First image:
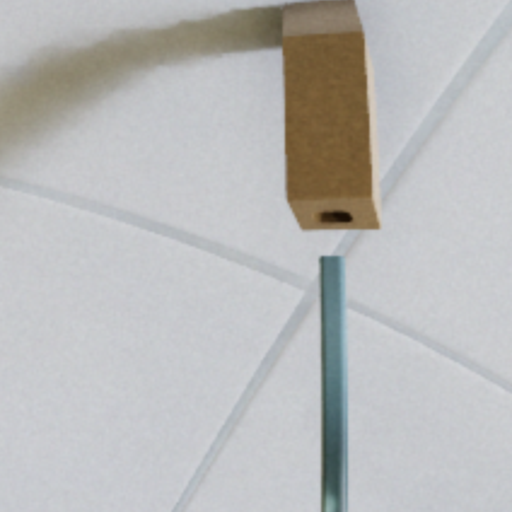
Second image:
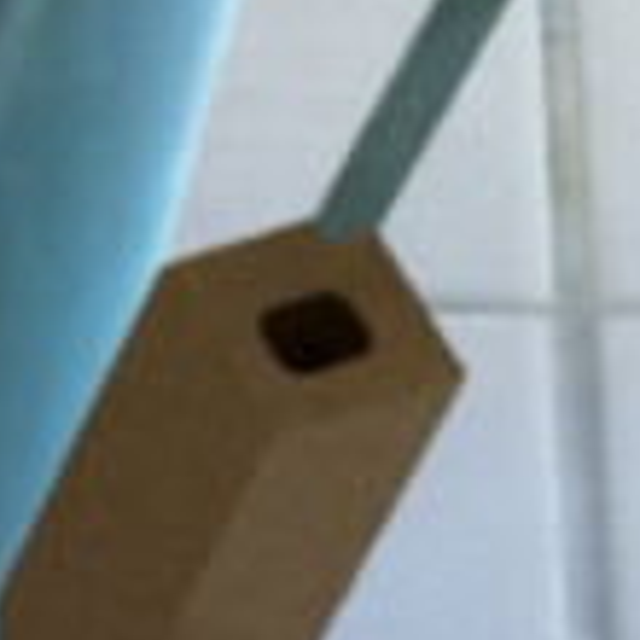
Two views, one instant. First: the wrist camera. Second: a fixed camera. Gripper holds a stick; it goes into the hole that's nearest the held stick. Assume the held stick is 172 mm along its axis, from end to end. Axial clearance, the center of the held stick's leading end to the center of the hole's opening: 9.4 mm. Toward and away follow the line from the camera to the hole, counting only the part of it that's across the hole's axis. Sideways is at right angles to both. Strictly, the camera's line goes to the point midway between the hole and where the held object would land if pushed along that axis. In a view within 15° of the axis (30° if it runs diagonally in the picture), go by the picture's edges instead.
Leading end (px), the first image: (332, 258)
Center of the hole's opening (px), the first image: (332, 217)
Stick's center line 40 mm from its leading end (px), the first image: (334, 476)
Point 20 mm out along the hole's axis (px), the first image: (333, 316)
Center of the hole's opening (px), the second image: (315, 333)
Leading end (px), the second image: (347, 220)
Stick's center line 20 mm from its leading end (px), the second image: (455, 29)
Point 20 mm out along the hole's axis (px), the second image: (415, 143)
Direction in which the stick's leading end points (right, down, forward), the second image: [-0.34, 0.58, 0.74]
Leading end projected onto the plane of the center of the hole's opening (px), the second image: (301, 308)
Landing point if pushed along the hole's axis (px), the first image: (331, 212)

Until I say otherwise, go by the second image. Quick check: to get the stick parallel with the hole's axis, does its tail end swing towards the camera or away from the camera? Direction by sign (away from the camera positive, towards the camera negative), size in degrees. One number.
0.2

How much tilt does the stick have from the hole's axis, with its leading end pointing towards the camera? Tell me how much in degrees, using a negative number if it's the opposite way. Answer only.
-0.2

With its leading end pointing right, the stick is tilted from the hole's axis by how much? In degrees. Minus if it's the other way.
-1.2

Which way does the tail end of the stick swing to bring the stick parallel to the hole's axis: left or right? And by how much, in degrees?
Left, 1.2°

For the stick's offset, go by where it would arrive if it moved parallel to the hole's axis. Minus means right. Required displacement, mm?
-1 mm

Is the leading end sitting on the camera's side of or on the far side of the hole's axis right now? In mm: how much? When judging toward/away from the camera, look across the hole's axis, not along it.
Far side, 1 mm

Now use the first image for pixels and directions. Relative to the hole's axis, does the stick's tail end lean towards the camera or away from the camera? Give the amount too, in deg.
Away, 1.0°
